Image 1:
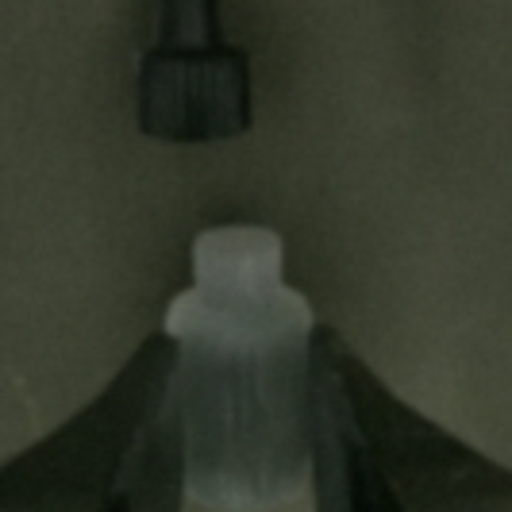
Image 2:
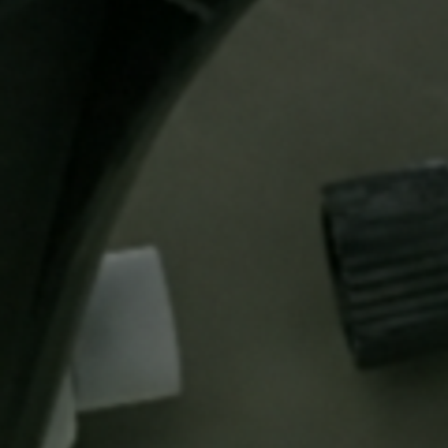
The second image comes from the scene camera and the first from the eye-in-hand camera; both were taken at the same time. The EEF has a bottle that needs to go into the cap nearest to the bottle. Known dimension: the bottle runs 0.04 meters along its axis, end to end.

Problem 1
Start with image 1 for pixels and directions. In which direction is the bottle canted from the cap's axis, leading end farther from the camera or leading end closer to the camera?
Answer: Farther

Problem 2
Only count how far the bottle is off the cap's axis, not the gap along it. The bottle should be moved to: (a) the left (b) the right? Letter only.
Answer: a

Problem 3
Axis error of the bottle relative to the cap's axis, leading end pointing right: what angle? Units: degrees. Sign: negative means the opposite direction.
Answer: +1

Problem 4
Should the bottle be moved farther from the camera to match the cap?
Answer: Yes

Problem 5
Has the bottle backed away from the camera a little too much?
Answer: No
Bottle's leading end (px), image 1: [237, 240]
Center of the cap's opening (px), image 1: [195, 127]
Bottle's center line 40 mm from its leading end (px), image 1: [242, 480]
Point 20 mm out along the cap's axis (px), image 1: [202, 259]
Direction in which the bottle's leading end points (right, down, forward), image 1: [-0.03, -0.94, -0.33]
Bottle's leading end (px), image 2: [165, 320]
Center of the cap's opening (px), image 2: [337, 278]
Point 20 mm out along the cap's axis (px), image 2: [95, 328]
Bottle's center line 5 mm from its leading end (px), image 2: [104, 331]
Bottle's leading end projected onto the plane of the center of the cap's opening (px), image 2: [346, 283]
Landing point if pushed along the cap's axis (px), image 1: [233, 138]
